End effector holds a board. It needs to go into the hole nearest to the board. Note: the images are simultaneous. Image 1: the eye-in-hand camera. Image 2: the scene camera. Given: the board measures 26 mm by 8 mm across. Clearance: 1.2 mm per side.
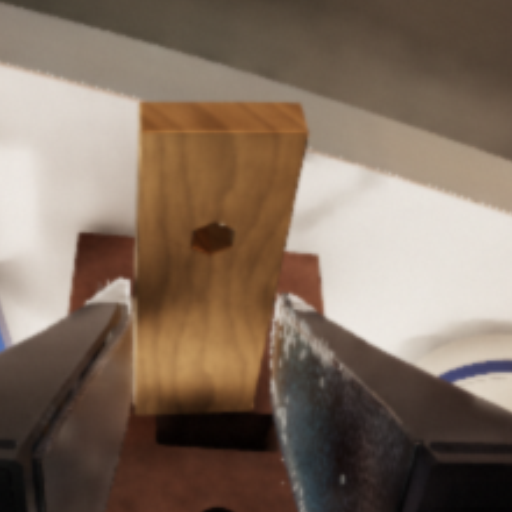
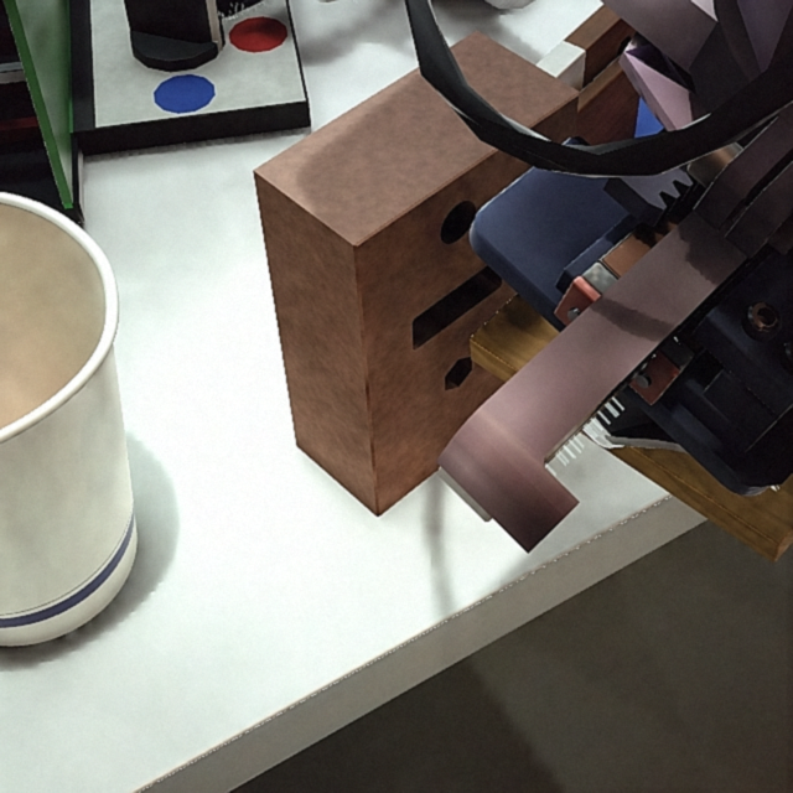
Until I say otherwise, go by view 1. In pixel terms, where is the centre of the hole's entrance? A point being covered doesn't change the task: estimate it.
(218, 429)

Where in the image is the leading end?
(192, 399)

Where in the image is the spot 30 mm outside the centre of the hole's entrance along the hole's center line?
(239, 354)

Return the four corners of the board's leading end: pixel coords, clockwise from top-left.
(132, 386), (248, 382), (252, 412), (134, 416)

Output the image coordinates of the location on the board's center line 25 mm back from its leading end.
(199, 331)

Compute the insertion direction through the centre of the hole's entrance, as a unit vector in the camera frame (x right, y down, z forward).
[-0.18, 0.61, 0.77]

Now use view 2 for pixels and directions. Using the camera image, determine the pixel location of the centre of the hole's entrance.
(458, 302)

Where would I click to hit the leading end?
(506, 312)

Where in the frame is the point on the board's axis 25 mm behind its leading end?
(594, 369)

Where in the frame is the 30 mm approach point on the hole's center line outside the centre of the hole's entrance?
(557, 375)

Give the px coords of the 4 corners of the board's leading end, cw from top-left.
(467, 338), (543, 266), (543, 288), (469, 359)

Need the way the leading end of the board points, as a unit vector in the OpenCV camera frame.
[-0.73, -0.52, 0.44]

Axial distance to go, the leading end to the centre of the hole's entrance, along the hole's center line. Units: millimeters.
8.3 mm

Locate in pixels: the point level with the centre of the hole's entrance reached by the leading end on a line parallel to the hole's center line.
(480, 293)

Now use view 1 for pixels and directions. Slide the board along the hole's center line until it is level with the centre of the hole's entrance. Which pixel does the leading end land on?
(187, 418)

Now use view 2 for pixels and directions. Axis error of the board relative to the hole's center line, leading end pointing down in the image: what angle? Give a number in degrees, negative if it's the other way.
3

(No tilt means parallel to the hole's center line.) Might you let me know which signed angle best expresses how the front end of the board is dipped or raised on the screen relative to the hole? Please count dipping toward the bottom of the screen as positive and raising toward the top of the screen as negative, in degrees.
+3°

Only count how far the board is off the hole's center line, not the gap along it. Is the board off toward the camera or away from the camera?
away from the camera

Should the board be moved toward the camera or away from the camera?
toward the camera

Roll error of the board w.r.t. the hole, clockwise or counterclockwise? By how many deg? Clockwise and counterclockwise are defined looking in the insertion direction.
5° counterclockwise

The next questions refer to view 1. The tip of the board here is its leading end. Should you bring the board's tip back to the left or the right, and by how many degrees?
The left, 4°

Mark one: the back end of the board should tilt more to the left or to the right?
right
